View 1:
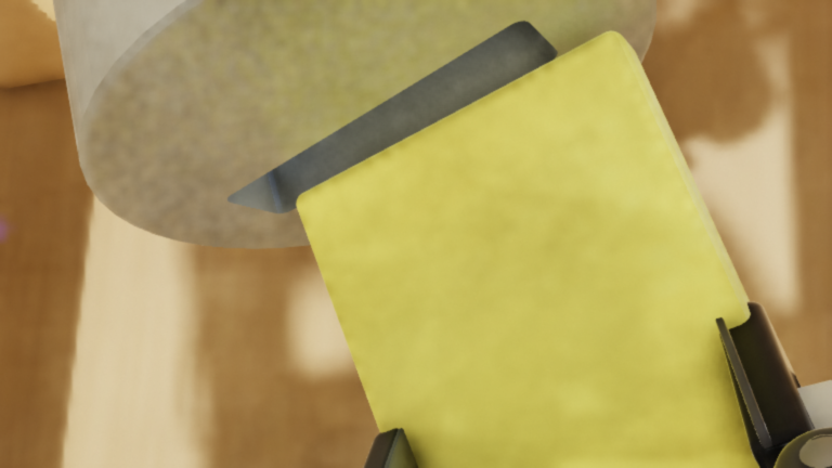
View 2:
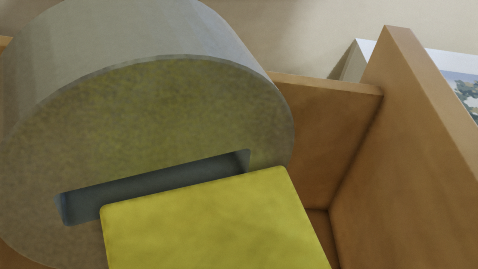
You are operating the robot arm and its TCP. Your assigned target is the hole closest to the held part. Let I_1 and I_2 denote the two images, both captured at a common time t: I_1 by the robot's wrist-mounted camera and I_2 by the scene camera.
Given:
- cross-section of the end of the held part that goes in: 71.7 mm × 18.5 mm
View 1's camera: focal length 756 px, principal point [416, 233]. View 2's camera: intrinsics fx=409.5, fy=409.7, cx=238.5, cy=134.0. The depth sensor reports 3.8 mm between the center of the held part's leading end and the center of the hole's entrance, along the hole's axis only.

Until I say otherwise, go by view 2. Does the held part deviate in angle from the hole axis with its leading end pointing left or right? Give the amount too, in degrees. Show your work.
Leading end at [196, 192]
20 mm back along its center line: [211, 240]
If it were straight, that would be at [214, 234]
The difference has a component of 3.8 px left
At about 2.83 px/mm, that's 3.8 / 2.83 = 1.3 mm
Its tail end leans asin(1.3 / 20) = 4° that way, so its leading end points right
Answer: right, 4°

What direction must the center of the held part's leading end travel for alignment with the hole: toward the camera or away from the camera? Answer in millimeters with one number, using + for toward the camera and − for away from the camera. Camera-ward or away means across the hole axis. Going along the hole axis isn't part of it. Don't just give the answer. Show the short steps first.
View 2: leading end at [196, 192], hole at [160, 186]
View 1: leading end at [453, 123], hole at [384, 131]
Let g be the gap along the axis, d the offset away from view 2's camera, and s the offset to the right in view 2
s ≈ 11.5 mm
In view 2 it looks 7.0 mm out along the axis: 0.78 g + 0.63 d - 0.03 s = 7.0
In view 1 it looks 13.4 mm across the axis (right is positive): 0.6 d + 0.8 s = 13.4
Solving: g = 3.8 mm, d = 7.0 mm
Answer: 7.0

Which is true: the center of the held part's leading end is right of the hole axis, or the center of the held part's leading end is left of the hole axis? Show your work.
Leading end at [196, 192], hole at [160, 186]
Gap along the axis ≈ 3.8 mm
Pushed straight in, it lands at [193, 185]
Its miss has a component of 30.6 px right
Scale that way ≈ 2.65 px/mm
Offset = 30.6 / 2.65 = 11.5 mm
Answer: right

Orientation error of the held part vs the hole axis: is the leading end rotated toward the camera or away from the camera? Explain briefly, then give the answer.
If it were straight, the held part would be seen about 54° from end-on
It's seen about 65° from end-on
Its tail end leans 65 - 54 = 11° away from the camera, so its leading end points toward the camera
Answer: toward

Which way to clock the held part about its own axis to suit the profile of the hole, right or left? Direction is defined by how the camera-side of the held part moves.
left

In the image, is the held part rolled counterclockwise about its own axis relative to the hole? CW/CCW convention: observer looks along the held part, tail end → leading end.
no

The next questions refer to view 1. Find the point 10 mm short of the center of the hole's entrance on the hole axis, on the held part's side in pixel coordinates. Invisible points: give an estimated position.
[398, 174]

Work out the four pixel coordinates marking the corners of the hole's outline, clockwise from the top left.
[222, 200], [522, 15], [561, 55], [282, 215]

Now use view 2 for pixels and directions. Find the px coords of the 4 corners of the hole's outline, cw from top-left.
[51, 195], [251, 146], [247, 178], [64, 228]

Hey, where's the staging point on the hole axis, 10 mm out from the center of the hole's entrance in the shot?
[168, 206]

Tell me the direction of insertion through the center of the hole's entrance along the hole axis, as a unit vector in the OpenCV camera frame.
[-0.38, -0.66, 0.65]

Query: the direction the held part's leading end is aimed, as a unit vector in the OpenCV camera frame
[-0.33, -0.80, 0.50]

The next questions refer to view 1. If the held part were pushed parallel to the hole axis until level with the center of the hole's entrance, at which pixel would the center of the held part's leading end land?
[447, 107]
